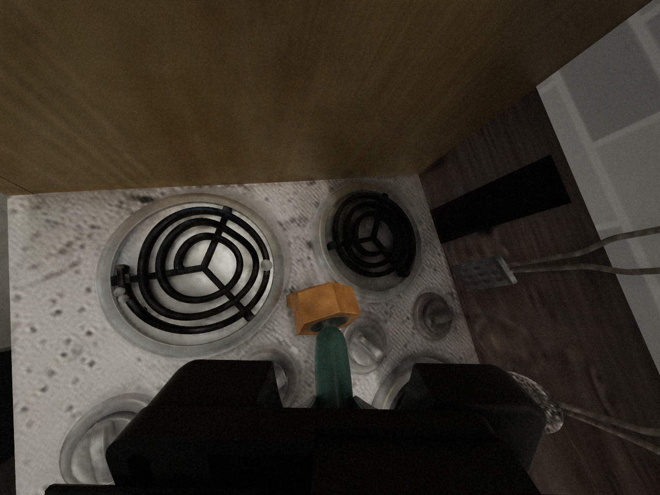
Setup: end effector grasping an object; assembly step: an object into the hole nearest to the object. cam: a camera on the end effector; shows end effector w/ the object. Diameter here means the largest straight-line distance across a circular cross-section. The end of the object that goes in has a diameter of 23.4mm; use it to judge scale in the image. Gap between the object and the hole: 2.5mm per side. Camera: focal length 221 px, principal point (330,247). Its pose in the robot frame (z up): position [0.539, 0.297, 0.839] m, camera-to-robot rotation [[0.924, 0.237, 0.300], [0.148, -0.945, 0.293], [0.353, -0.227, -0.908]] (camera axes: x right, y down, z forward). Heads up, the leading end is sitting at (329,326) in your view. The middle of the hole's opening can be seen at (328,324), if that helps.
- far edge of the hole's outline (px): (330,329)
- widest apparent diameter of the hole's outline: 38 px
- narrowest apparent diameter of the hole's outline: 10 px
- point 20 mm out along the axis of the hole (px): (336,352)
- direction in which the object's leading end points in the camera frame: [-0.08, -0.77, 0.63]

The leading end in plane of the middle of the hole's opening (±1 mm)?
yes
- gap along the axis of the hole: 1 mm
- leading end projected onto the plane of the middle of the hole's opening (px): (328,325)
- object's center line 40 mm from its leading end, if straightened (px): (344,386)

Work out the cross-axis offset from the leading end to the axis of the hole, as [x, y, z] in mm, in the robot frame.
[0.0, 0.1, 0.2]

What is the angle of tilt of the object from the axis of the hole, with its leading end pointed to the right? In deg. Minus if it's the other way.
10

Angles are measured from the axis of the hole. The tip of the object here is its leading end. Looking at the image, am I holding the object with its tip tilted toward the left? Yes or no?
No

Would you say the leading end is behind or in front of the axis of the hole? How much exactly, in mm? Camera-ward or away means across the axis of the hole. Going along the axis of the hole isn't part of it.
Can't tell exactly from this view: probably between 3 mm in front and 10 mm behind. I'd look again from closer, or from another side.

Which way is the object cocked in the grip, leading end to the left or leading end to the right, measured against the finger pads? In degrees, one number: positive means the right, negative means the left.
-6

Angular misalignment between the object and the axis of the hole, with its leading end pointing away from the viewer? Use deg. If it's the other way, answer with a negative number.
6

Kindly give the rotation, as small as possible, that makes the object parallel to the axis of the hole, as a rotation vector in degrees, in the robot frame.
[1, 5, 10]

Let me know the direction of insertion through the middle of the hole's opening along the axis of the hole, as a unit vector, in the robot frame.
[-0.26, 0.88, -0.40]
